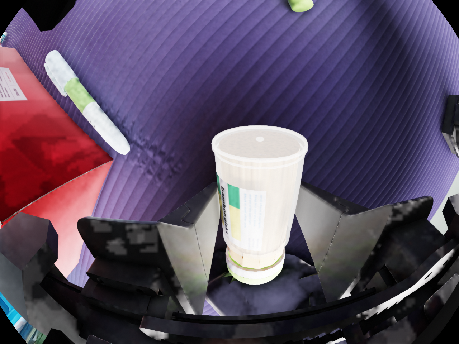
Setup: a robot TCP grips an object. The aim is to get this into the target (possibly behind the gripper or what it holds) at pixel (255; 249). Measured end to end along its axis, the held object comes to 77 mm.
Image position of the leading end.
(255, 245)
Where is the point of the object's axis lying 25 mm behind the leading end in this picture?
(257, 220)
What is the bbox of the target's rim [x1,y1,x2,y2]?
[228, 234, 282, 269]
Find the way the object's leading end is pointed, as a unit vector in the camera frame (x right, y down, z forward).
[0.06, 0.87, 0.50]
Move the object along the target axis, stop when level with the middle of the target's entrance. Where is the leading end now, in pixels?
(255, 254)
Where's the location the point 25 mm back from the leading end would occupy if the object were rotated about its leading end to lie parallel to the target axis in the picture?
(256, 215)
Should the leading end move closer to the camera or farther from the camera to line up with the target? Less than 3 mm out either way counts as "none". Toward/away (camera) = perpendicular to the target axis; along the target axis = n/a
Farther
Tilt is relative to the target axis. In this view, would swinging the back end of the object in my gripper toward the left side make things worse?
No
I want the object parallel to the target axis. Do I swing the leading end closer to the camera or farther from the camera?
Closer
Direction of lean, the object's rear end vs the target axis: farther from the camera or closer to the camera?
Closer
